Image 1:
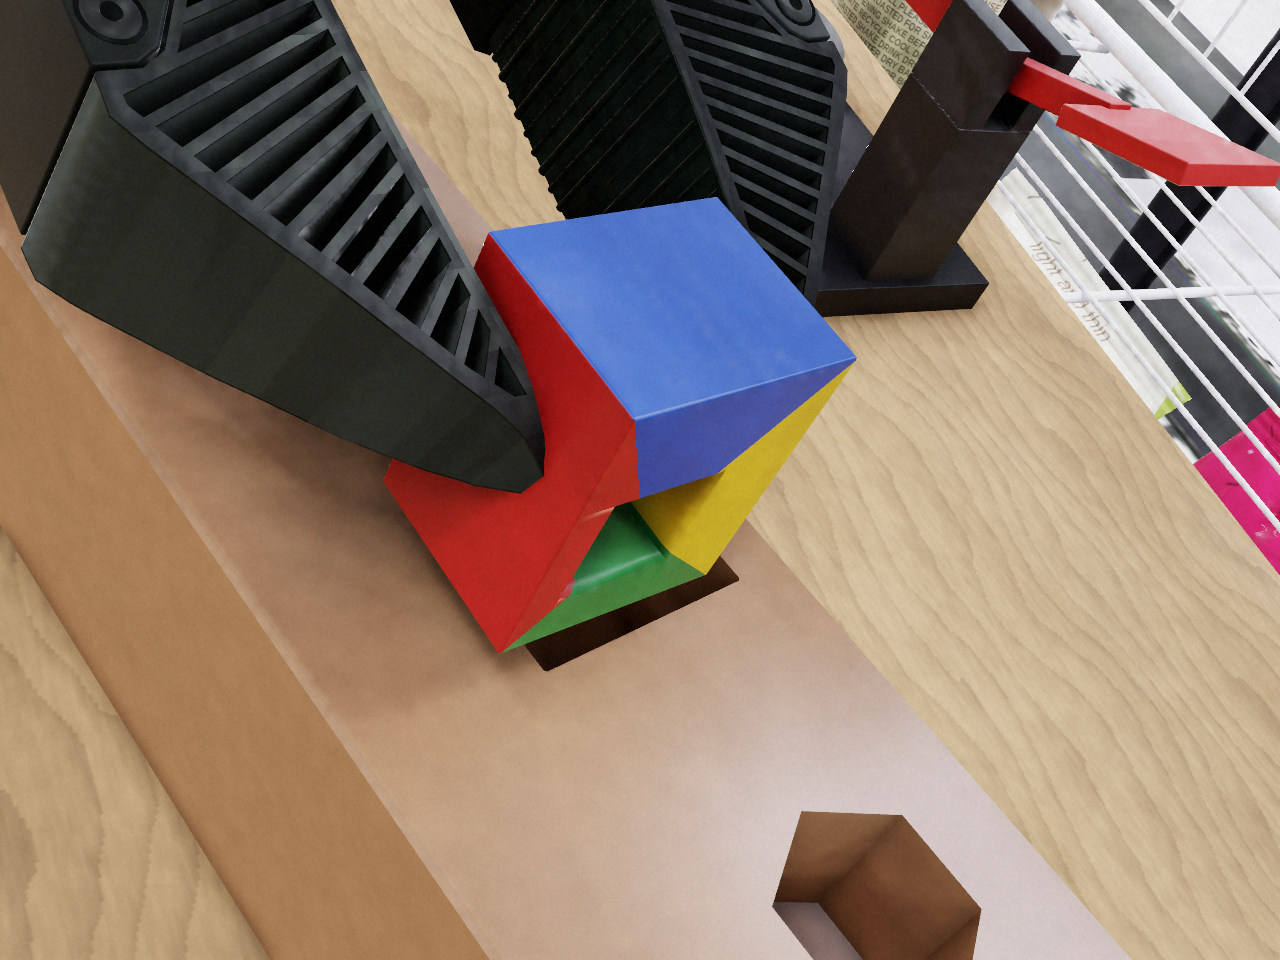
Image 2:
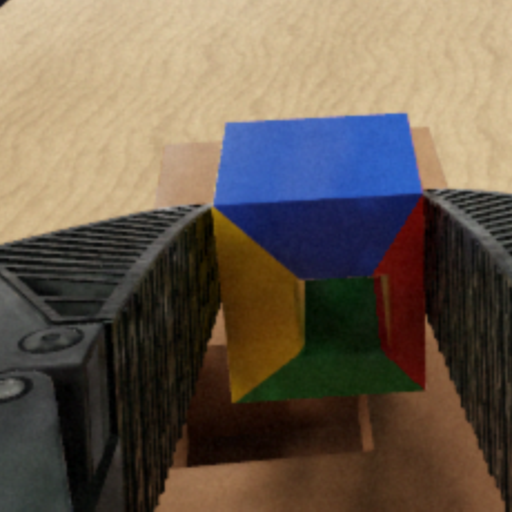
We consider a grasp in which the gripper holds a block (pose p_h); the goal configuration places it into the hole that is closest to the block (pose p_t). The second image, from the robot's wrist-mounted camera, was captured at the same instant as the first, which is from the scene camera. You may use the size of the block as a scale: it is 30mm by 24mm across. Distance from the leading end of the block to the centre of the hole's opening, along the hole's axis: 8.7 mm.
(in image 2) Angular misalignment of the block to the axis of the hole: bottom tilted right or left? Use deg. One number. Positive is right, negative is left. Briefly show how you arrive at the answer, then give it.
Bottom at (328, 344)
30 mm back along its center line: (319, 188)
If it were straight, that would be at (322, 190)
The difference has a component of 2.7 px left
At about 6.48 px/mm, that's 2.7 / 6.48 = 0.4 mm
Its back end leans asin(0.4 / 30) = 1° that way, so its bottom points right
Answer: 1
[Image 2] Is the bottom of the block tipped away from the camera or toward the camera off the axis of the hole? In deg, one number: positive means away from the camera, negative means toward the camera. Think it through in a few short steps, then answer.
If it were straight, the block would be seen about 48° from end-on
It's seen about 49° from end-on
Its back end leans 49 - 48 = 1° away from the camera, so its bottom points toward the camera
Answer: -1
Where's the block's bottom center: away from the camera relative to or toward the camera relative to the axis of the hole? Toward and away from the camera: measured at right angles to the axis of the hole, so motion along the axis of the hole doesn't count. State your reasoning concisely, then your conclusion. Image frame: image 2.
Image 2: bottom at (328, 344), hole at (269, 395)
Image 1: bottom at (548, 529), hole at (582, 542)
Let g be the gap along the axis, d the offset away from image 2's camera, and s the offset to the right in image 2
s ≈ 10.1 mm
In image 2 it looks 6.8 mm out along the axis: 0.71 g + 0.7 d - 0.03 s = 6.8
In image 1 it looks -0.6 mm out along the axis: 0.71 g - 0.36 d - 0.61 s = -0.6
Solving: g = 8.6 mm, d = 1.5 mm
Answer: Away
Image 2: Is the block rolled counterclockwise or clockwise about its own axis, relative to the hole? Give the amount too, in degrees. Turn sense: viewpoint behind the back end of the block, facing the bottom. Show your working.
Across its bottom, its midline runs from (237, 349) to (418, 338)
Matched to the hole, that would run from (237, 352) to (417, 335)
So it's rolled about 3° clockwise
Answer: Clockwise, 3°
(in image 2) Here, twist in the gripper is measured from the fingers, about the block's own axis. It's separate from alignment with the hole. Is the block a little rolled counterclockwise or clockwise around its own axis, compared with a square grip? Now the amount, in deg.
0°
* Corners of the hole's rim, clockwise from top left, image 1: (414, 501), (614, 432), (740, 579), (545, 672)
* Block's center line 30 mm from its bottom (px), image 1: (655, 340)
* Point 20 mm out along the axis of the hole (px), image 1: (643, 429)
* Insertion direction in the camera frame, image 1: [-0.36, 0.65, 0.67]
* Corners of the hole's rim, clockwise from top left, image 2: (178, 348), (357, 333), (373, 450), (166, 469)
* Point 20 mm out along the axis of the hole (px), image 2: (263, 299)
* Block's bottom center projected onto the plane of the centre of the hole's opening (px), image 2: (329, 384)
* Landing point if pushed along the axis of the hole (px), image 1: (524, 576)
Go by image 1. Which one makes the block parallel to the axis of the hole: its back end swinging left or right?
Left
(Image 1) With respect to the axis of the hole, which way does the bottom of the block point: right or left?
Left
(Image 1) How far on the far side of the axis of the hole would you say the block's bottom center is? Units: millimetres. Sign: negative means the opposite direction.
-9.4
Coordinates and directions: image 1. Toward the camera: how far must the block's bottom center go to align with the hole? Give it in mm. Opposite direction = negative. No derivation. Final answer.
-9.4
